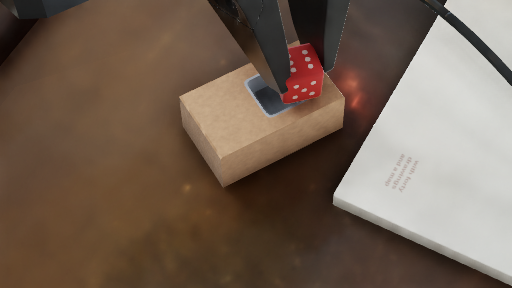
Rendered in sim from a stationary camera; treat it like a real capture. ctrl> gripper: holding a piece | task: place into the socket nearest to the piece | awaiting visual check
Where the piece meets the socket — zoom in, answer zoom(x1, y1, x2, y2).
zoom(200, 0, 370, 170)
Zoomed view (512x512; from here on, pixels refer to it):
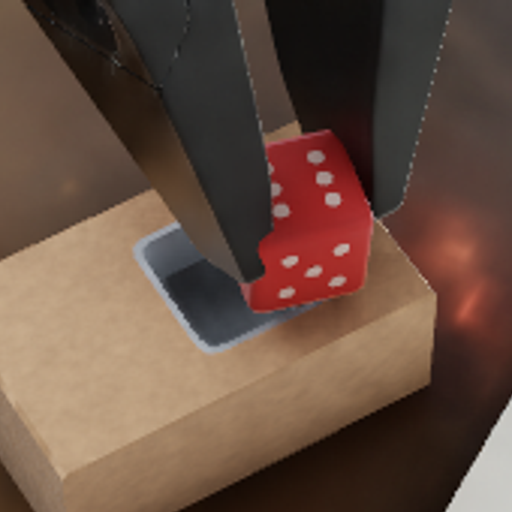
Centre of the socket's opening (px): [234, 268]
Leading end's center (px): [290, 258]
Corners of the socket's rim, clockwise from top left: [135, 248], [259, 188], [334, 289], [208, 351]
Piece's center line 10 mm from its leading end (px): [296, 205]
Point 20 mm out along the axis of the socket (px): [234, 162]
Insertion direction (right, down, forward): [0.02, 0.54, 0.84]
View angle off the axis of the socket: 35°
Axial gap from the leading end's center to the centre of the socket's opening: 1.3 mm
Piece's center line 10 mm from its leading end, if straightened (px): [291, 206]
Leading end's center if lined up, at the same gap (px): [234, 262]
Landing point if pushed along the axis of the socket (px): [290, 265]
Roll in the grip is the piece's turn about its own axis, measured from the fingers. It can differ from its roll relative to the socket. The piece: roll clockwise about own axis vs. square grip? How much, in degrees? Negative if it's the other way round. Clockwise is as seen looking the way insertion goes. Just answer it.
17
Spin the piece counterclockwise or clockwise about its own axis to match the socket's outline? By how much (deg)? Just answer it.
Counterclockwise, 13°
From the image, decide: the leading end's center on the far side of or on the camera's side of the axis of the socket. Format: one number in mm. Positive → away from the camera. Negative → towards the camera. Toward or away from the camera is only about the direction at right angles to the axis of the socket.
0.6
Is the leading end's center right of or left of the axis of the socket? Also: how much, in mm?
Right, 6.4 mm
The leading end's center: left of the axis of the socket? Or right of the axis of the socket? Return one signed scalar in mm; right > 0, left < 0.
6.4
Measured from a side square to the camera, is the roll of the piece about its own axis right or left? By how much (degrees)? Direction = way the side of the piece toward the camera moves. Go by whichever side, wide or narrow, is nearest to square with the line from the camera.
Right, 23°
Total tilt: 3°
